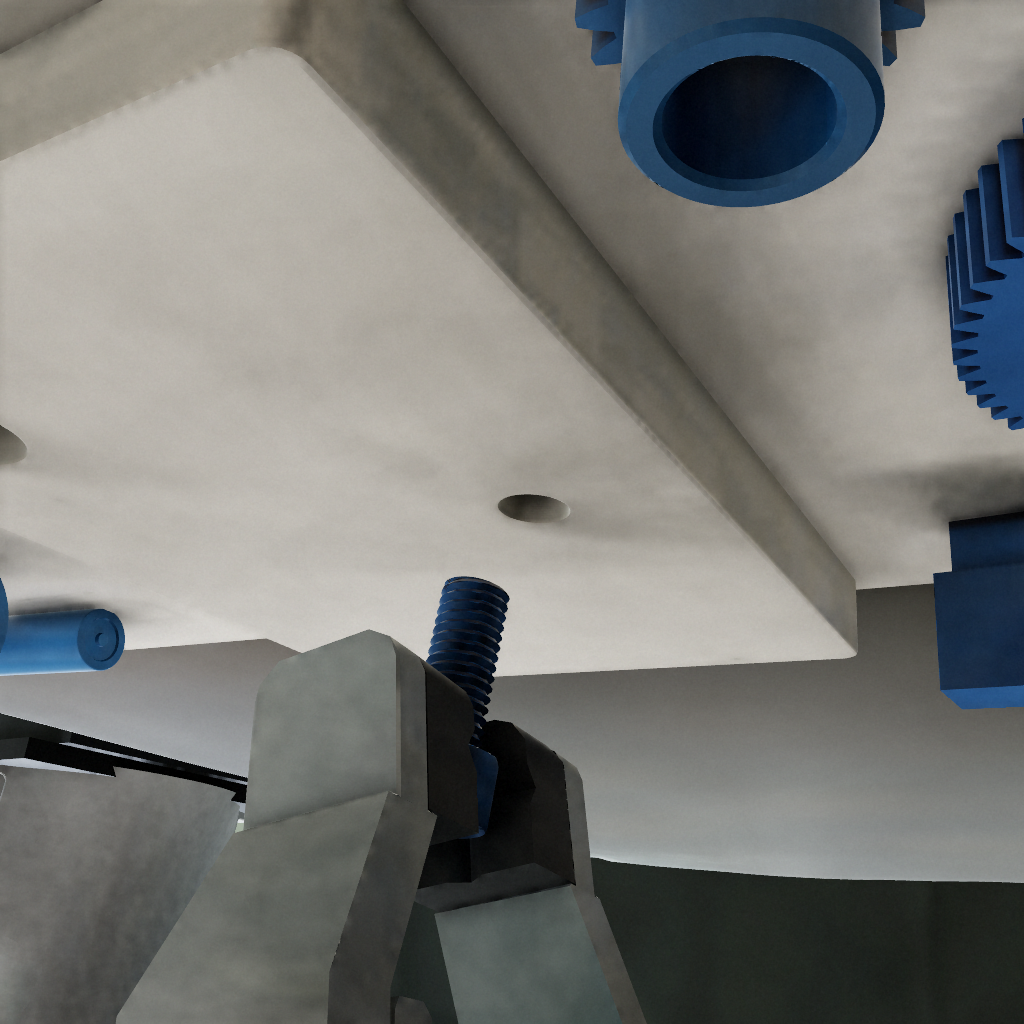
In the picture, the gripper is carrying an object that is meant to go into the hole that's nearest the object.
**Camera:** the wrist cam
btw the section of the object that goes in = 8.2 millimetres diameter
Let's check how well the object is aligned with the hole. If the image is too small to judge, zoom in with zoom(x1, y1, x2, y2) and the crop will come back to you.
zoom(300, 360, 720, 780)
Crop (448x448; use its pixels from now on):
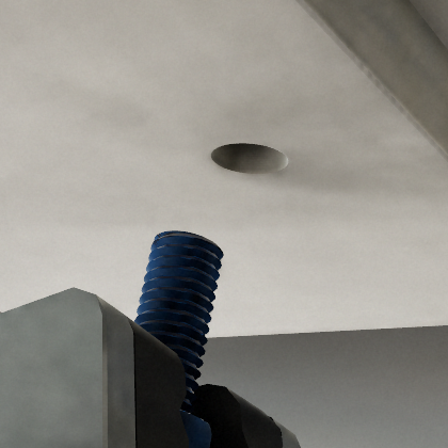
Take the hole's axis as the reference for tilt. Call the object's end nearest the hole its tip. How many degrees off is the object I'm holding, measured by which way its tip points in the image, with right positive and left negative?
5°
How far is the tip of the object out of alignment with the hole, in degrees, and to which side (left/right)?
5 degrees, right
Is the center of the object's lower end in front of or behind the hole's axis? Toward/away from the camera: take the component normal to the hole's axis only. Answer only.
In front
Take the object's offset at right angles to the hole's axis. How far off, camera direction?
4.5 mm too close to the camera.
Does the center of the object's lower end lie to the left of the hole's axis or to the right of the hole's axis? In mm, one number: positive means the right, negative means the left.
-6.1
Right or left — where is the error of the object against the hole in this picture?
Left
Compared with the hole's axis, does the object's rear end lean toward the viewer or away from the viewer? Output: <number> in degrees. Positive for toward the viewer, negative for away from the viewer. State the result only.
6
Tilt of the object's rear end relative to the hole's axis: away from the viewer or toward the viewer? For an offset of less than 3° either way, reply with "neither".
Toward
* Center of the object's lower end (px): (188, 245)
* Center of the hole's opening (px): (249, 160)
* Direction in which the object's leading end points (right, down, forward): [0.17, -0.86, 0.47]
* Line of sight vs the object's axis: 66°
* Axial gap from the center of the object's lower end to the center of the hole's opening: 12.9 mm
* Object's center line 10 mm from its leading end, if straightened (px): (179, 331)
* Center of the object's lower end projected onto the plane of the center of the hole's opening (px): (199, 140)
